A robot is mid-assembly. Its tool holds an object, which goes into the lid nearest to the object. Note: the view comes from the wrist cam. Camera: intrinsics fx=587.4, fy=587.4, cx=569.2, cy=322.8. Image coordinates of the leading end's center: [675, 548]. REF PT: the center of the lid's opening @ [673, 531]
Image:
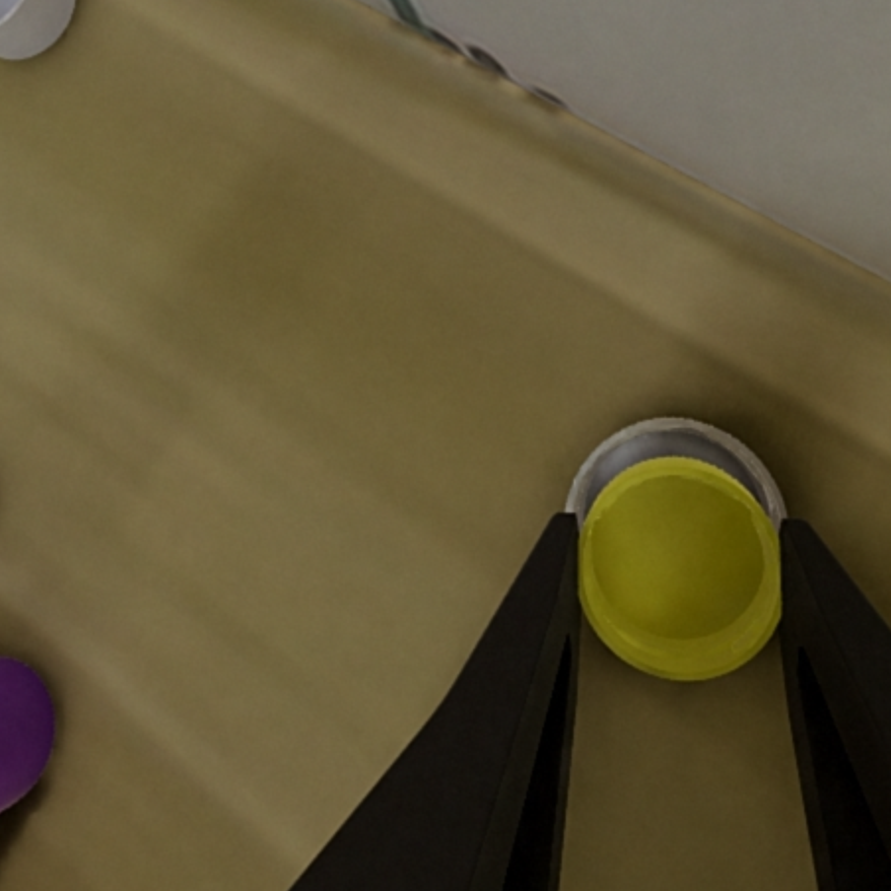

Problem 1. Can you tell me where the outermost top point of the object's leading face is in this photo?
[673, 454]
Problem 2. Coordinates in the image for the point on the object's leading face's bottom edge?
[677, 644]
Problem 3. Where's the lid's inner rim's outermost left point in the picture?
[568, 528]
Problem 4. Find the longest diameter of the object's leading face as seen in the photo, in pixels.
194 px
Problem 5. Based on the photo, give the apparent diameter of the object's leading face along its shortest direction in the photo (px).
182 px
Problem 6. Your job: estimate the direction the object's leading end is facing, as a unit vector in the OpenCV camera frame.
[0.14, 0.06, 0.99]
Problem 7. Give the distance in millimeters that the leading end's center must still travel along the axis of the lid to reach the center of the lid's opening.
Can't tell exactly when looking along the axis: roughly 3 to 15 mm. A look from the side would help.
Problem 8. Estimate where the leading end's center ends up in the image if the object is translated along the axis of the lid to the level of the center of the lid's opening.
[673, 533]
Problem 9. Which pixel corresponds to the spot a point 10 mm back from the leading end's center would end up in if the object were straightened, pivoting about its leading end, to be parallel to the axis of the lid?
[678, 566]
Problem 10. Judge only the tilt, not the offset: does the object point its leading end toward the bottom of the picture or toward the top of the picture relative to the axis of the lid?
up
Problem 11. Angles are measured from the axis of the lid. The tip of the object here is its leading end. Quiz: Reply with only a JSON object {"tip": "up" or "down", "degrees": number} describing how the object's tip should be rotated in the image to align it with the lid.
{"tip": "down", "degrees": 4}
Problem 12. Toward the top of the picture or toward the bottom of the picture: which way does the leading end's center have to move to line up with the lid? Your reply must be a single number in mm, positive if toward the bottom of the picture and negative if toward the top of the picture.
-0.3
